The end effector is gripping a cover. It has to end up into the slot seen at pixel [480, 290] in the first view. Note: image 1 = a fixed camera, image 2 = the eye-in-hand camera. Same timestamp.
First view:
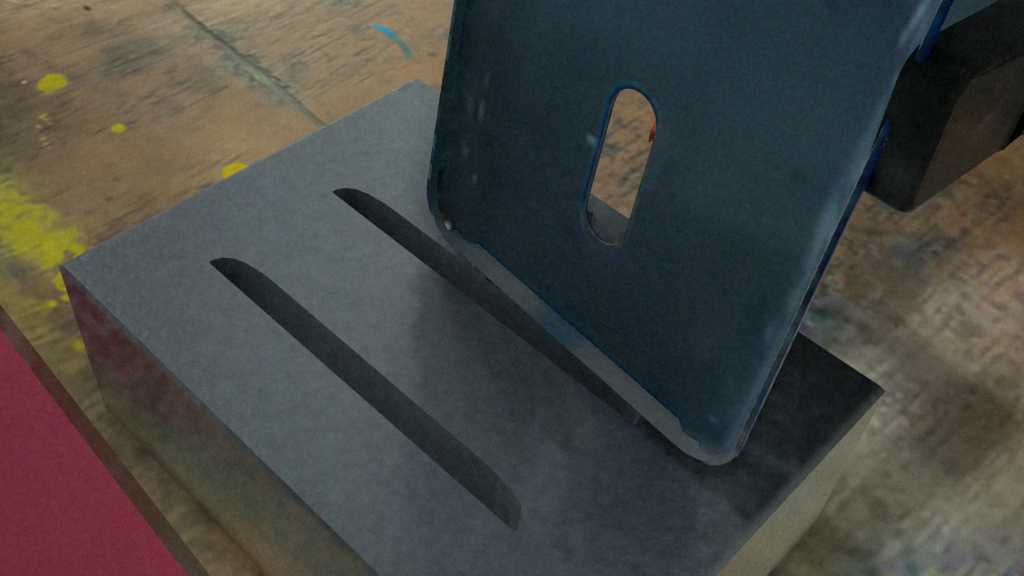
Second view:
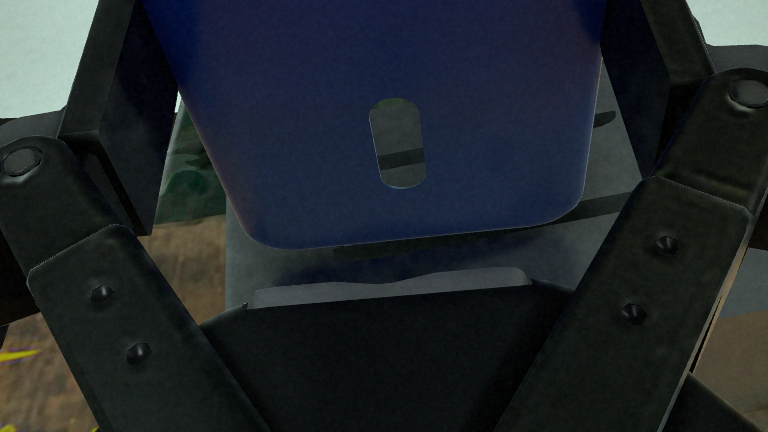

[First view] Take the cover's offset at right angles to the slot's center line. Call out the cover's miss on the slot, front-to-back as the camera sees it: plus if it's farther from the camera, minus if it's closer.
-11.7 mm
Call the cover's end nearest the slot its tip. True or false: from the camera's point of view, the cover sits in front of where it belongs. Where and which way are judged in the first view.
True
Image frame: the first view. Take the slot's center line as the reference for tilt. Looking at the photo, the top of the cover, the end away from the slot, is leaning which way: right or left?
right
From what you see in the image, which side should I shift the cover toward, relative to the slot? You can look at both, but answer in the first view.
The left
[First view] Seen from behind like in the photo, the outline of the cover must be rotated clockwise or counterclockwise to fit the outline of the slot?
counterclockwise
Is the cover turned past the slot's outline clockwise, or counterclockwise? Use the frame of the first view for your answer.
clockwise
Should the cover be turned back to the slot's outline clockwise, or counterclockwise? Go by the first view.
counterclockwise
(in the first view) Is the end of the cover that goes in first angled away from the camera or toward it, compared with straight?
toward
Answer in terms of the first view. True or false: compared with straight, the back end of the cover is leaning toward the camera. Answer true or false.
false
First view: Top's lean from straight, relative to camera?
7° away from the camera.
